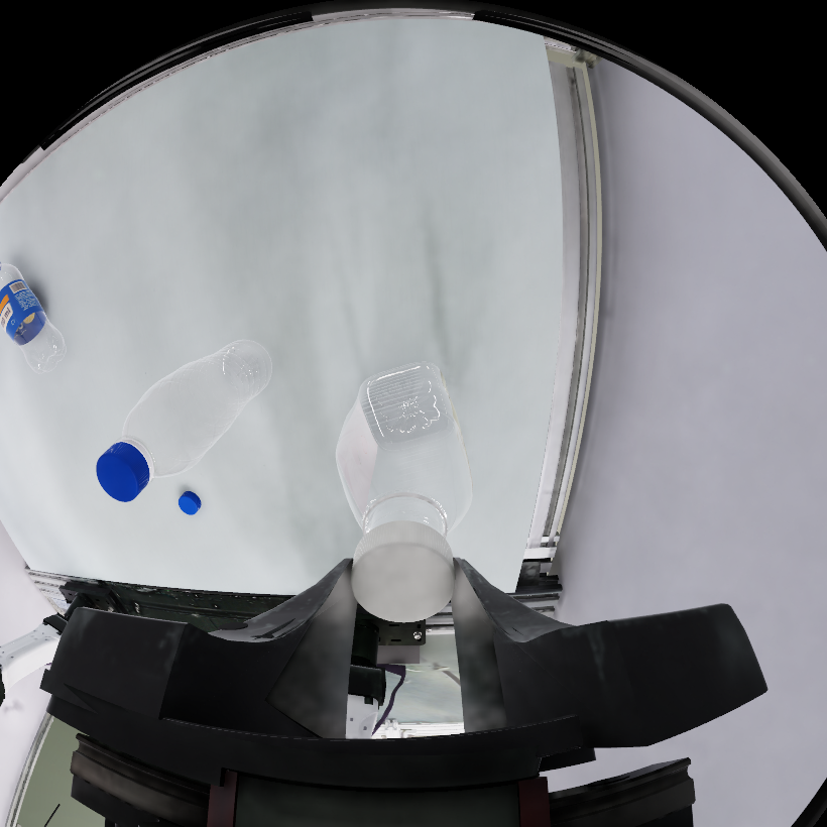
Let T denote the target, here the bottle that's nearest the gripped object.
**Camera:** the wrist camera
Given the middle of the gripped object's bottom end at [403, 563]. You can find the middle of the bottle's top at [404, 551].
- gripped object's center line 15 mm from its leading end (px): [402, 585]
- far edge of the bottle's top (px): [403, 579]
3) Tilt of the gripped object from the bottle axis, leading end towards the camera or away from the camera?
away
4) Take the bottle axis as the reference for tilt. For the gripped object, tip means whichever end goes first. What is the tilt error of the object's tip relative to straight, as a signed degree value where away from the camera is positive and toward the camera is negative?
+7°
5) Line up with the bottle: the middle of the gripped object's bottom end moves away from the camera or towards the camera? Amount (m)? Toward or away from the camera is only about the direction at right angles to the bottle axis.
away, 0.0047 m
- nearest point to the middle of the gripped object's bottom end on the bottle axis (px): [403, 571]
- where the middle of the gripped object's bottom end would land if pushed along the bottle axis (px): [404, 543]
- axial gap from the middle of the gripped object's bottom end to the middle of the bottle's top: 0.0129 m
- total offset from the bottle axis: 0.0047 m
